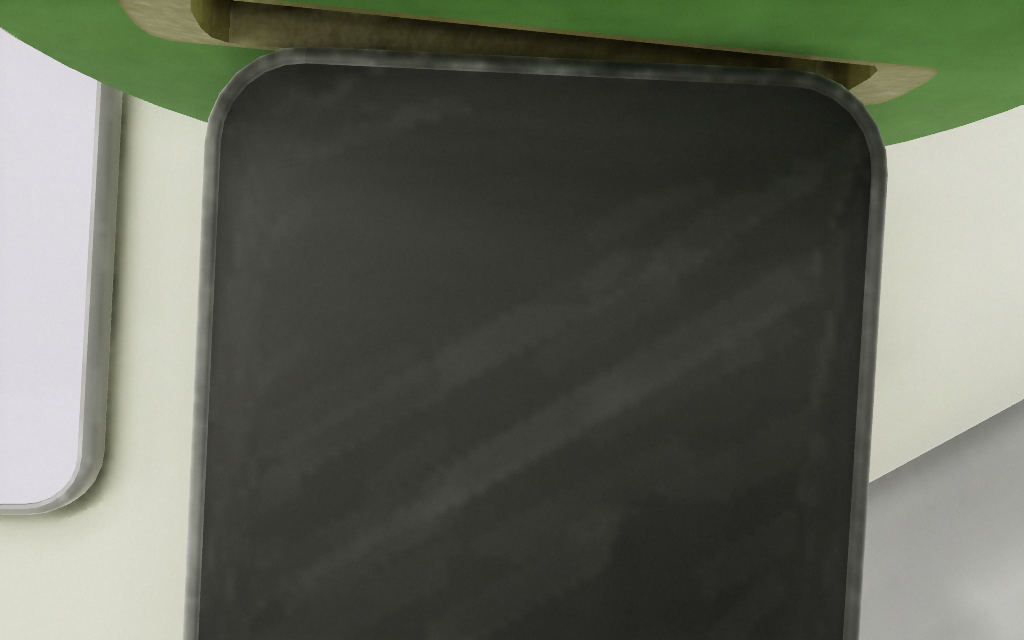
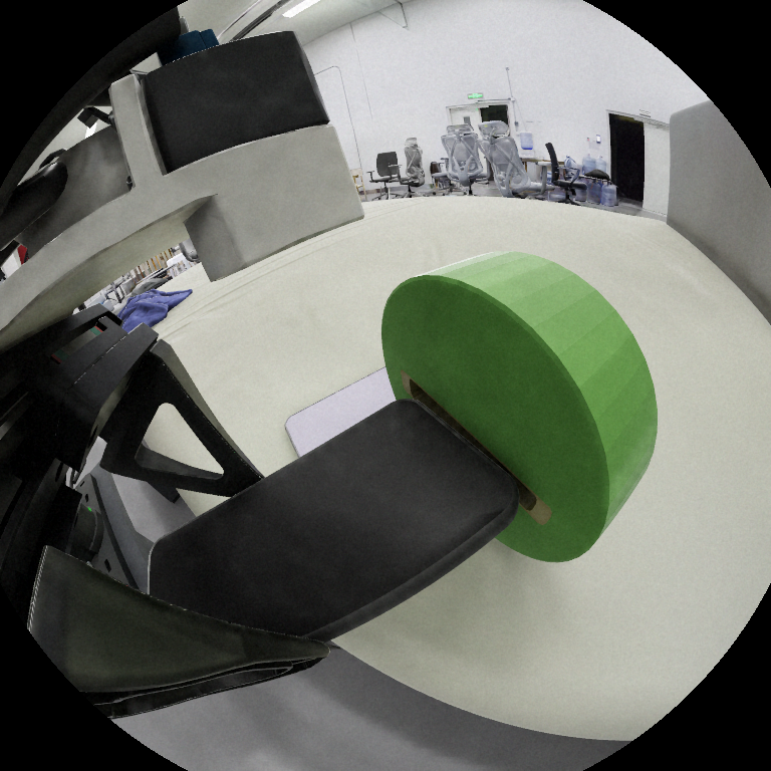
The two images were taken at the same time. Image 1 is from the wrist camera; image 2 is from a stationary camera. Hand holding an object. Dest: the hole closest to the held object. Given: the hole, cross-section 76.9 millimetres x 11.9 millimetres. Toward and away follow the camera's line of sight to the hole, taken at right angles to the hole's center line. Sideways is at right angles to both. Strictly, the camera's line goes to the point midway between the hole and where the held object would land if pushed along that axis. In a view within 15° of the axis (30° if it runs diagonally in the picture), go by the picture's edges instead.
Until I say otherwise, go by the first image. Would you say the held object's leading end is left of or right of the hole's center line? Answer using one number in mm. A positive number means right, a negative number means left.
0.2

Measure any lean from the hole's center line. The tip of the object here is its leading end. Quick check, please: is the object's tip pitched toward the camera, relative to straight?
Yes

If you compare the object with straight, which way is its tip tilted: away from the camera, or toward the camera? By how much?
Toward the camera, 4 degrees

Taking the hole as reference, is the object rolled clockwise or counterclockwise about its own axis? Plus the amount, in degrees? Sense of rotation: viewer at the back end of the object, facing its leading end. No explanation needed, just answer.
counterclockwise, 9°

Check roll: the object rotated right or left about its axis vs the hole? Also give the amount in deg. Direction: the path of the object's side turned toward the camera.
left, 9°
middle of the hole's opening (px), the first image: [547, 54]
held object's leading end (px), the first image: [548, 64]
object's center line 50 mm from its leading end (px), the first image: [524, 499]
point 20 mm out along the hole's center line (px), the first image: [539, 227]
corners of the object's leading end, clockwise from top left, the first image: [257, 36], [845, 63], [812, 89], [285, 64]
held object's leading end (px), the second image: [462, 439]
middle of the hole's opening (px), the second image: [464, 438]
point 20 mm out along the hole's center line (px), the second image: [422, 465]
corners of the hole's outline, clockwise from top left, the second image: [408, 376], [538, 499], [530, 513], [411, 395]
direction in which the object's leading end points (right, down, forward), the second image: [0.84, -0.49, 0.23]
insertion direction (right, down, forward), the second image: [0.85, -0.44, 0.28]
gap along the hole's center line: 1.2 mm
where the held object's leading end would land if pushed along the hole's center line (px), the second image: [464, 438]
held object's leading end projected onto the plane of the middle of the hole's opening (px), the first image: [548, 53]
